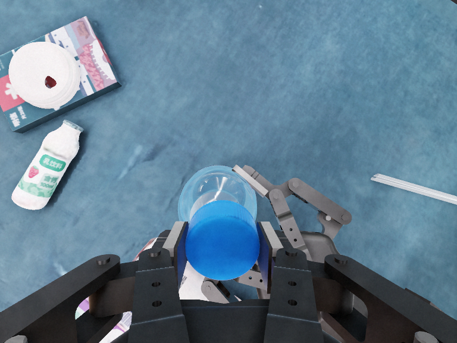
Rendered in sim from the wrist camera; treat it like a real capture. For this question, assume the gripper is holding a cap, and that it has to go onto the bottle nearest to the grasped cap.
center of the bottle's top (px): [216, 218]
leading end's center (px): [222, 230]
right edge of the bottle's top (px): [243, 218]
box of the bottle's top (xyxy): [189, 191, 243, 245]
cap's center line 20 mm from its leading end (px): [222, 250]
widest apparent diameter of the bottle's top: 54 px
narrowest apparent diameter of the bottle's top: 53 px
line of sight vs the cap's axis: 30°
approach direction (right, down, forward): [-0.03, 0.00, 1.00]
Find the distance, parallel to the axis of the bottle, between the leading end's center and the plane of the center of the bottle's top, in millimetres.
Unclear from nearly end-on: probably 0 to 15 mm. A side view would help.
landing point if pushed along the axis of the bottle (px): [222, 228]
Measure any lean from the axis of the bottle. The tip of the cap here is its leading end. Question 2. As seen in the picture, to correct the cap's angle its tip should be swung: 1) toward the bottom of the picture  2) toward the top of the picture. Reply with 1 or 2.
1
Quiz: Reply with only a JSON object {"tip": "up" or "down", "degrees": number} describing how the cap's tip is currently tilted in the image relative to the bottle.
{"tip": "up", "degrees": 17}
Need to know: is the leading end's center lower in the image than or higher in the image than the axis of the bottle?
lower
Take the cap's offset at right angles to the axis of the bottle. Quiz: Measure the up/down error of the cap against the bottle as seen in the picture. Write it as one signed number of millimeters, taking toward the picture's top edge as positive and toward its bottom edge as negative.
-6.5 mm
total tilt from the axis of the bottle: 17°
